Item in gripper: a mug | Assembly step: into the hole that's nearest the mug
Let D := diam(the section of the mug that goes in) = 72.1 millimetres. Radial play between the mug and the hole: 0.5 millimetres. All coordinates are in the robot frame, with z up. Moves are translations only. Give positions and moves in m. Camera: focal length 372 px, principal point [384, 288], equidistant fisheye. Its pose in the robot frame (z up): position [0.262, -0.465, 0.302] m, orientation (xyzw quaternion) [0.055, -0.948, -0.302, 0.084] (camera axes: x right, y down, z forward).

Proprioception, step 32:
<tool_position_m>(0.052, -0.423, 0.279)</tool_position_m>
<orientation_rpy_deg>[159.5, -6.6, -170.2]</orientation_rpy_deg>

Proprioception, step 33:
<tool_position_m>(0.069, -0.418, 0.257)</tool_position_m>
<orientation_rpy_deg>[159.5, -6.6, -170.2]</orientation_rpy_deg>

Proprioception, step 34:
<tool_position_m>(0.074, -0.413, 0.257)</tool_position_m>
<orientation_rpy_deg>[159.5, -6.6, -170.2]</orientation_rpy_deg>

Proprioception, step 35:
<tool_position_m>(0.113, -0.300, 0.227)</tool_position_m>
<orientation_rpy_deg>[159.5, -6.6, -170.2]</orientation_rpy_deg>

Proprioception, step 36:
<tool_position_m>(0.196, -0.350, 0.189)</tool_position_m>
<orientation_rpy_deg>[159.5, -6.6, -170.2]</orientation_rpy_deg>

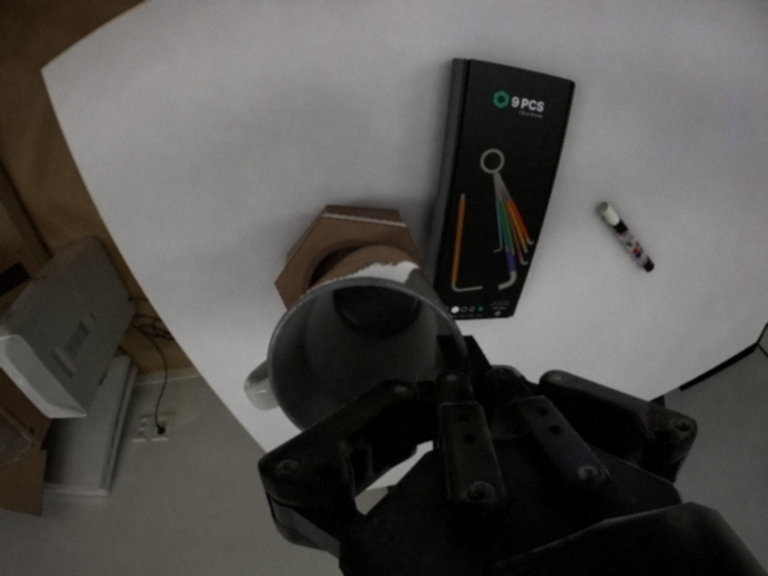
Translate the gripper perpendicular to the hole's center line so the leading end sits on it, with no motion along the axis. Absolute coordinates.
(0.213, -0.343, 0.189)

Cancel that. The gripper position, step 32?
(0.052, -0.423, 0.279)

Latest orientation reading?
[159.5, -6.6, -170.2]
